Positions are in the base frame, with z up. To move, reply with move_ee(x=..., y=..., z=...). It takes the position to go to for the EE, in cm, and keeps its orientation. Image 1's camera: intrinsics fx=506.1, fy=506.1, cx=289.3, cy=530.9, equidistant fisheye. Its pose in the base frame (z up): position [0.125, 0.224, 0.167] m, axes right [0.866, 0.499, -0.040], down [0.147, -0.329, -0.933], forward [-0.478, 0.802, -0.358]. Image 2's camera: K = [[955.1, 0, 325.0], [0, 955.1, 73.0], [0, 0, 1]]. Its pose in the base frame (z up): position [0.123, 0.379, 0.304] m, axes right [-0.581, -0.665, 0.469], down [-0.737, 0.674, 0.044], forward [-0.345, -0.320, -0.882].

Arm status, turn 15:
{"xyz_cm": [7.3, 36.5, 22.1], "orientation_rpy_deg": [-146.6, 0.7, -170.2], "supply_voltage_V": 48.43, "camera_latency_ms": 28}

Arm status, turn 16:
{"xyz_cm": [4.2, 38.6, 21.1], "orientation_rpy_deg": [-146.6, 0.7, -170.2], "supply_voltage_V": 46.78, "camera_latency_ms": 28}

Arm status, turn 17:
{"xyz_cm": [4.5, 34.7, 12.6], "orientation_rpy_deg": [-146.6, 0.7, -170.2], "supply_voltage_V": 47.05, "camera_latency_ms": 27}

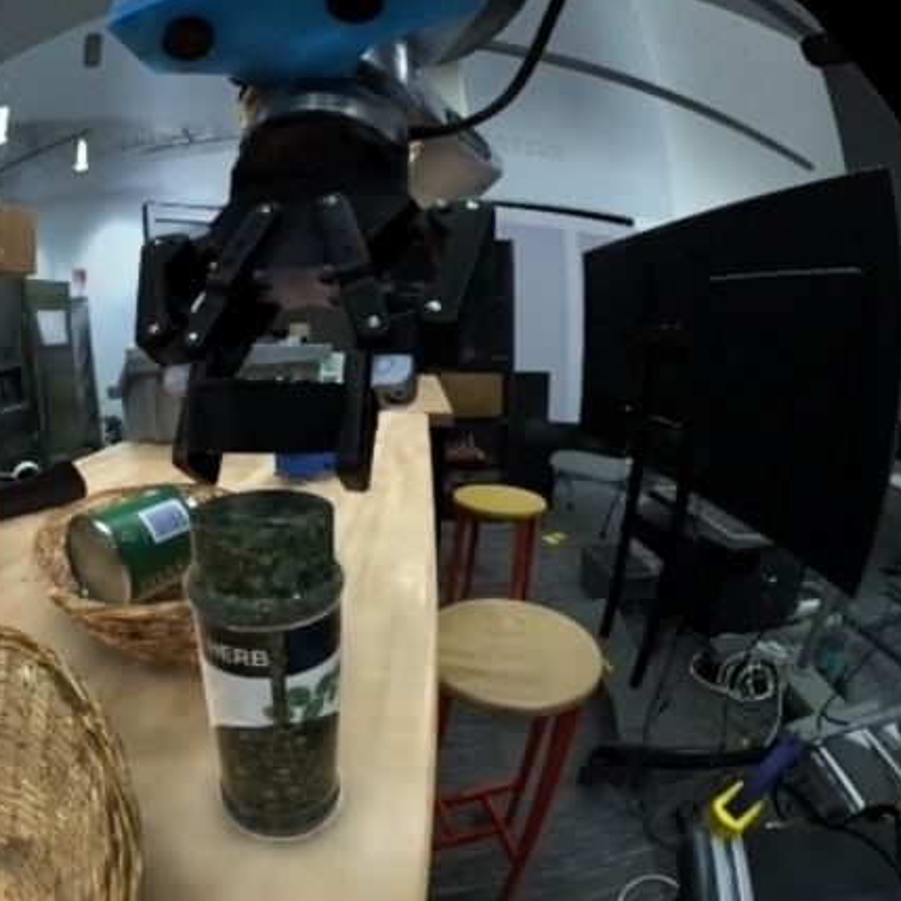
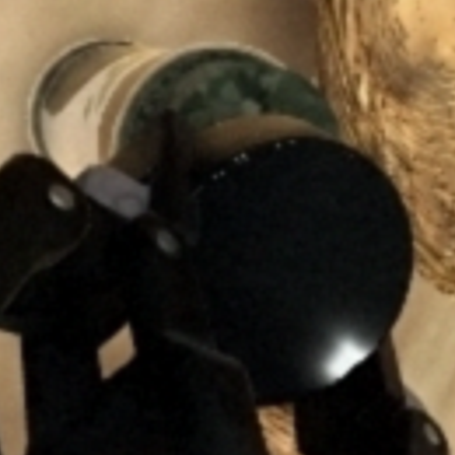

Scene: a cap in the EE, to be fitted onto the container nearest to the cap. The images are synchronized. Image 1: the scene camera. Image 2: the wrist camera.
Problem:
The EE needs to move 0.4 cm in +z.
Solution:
move_ee(x=4.5, y=34.7, z=13.0)

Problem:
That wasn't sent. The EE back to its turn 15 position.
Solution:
move_ee(x=7.3, y=36.5, z=22.1)

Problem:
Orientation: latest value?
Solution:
[-146.6, 0.7, -170.2]

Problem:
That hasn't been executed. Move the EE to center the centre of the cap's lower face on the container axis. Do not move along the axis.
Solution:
move_ee(x=5.0, y=33.3, z=12.6)
